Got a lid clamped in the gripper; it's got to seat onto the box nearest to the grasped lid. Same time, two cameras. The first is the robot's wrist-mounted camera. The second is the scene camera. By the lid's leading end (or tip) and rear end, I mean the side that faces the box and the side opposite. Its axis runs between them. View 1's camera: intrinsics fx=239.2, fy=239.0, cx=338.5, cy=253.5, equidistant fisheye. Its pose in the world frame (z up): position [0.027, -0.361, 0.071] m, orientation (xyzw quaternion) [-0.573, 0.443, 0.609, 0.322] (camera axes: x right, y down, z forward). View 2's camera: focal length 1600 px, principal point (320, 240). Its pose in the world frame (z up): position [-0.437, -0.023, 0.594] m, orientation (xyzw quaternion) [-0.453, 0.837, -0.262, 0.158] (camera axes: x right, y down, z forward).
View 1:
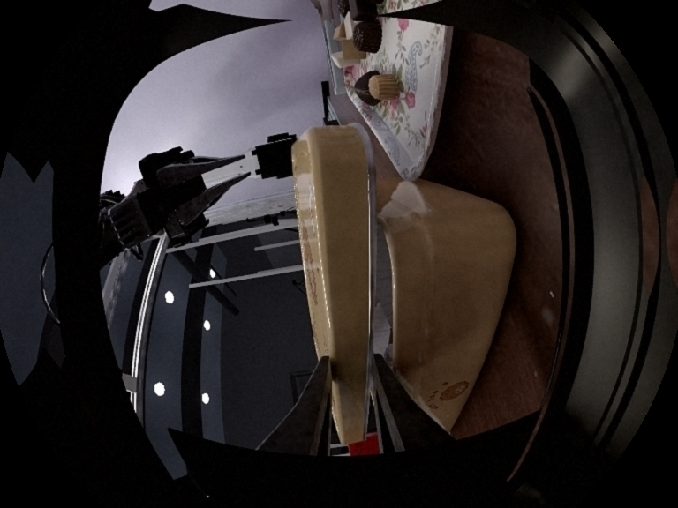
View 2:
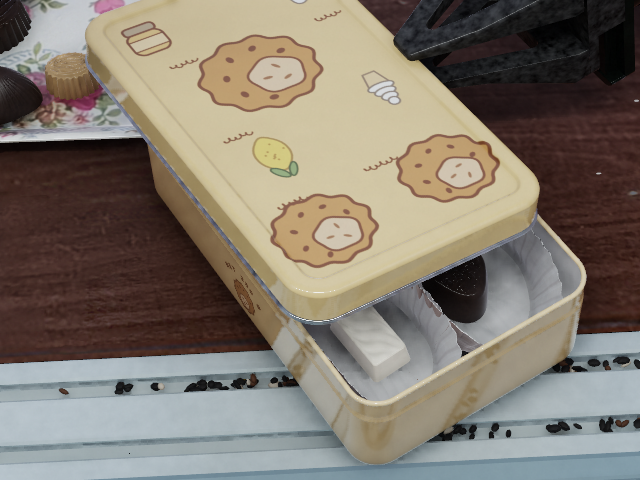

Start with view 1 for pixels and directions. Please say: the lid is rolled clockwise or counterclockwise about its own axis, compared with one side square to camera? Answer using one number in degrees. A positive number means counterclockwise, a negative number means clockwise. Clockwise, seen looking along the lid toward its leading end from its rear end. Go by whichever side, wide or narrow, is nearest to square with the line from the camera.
-35.8
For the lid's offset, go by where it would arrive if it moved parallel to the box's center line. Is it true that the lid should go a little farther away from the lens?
Yes
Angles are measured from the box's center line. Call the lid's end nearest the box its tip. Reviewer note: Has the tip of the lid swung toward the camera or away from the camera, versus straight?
The tip has swung 8.4° away from the camera.
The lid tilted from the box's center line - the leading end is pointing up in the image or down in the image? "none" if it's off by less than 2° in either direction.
none
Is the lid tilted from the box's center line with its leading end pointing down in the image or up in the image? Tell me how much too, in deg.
0.9° up
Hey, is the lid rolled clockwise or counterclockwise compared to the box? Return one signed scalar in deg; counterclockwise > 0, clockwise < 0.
-0.3
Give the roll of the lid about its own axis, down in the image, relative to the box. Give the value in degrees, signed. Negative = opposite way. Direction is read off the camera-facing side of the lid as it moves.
0.3
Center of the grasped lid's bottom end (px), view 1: (339, 300)
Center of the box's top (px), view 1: (368, 337)
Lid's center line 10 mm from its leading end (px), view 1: (323, 303)
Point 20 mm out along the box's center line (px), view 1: (339, 343)
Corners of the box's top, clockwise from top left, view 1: (339, 181), (391, 230), (388, 458), (362, 361)
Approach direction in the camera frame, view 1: [0.98, -0.17, 0.05]
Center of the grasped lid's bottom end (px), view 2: (301, 132)
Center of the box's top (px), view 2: (355, 190)
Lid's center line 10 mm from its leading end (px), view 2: (302, 114)
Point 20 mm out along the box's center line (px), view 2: (355, 161)
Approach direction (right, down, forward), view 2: [0.03, 0.58, 0.81]
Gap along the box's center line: 15 mm
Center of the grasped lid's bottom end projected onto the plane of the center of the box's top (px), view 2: (302, 154)
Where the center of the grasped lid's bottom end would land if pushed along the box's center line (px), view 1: (363, 296)
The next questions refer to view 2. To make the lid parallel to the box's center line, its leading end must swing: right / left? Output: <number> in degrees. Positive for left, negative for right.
-3.5
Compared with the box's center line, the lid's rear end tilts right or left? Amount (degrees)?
3.5° right
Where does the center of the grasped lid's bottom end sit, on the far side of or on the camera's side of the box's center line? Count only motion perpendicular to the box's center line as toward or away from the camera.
Far side
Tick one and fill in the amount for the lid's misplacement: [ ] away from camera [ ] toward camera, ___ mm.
Away from camera, 21 mm
